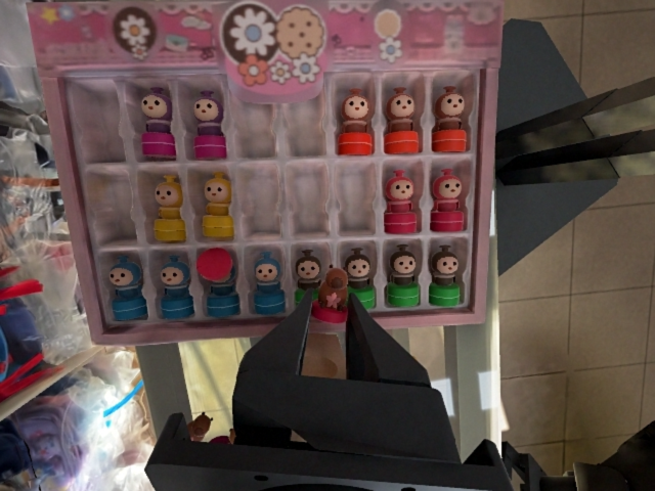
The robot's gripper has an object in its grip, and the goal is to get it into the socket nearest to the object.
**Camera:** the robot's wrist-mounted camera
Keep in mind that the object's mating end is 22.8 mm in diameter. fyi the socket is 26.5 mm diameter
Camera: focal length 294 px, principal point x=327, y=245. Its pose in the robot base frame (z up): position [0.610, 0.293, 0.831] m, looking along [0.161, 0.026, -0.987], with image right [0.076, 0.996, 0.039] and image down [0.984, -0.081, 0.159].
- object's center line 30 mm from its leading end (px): x=338, y=267
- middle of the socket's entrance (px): x=316, y=367
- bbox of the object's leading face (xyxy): [309, 307, 346, 324]
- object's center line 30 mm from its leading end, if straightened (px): x=334, y=267
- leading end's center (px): x=328, y=315

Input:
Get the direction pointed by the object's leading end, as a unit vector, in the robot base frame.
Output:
[0.96, -0.27, -0.02]

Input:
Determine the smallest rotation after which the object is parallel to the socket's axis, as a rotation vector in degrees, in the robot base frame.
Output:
[0, -1, 4]

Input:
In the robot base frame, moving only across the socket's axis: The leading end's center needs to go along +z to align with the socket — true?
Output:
no
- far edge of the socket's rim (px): x=318, y=356
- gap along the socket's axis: 35.8 mm

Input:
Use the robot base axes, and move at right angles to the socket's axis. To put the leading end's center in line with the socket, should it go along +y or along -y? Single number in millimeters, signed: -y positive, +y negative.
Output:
2.6

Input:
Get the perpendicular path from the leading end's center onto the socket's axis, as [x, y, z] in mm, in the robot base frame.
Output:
[-0.5, -2.6, -2.7]
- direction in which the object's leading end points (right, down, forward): [-0.19, 0.97, 0.17]
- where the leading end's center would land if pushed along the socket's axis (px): x=321, y=369

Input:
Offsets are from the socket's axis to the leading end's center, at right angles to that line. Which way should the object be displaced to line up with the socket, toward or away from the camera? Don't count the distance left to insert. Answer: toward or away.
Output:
away

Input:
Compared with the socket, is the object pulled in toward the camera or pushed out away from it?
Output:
Pulled in
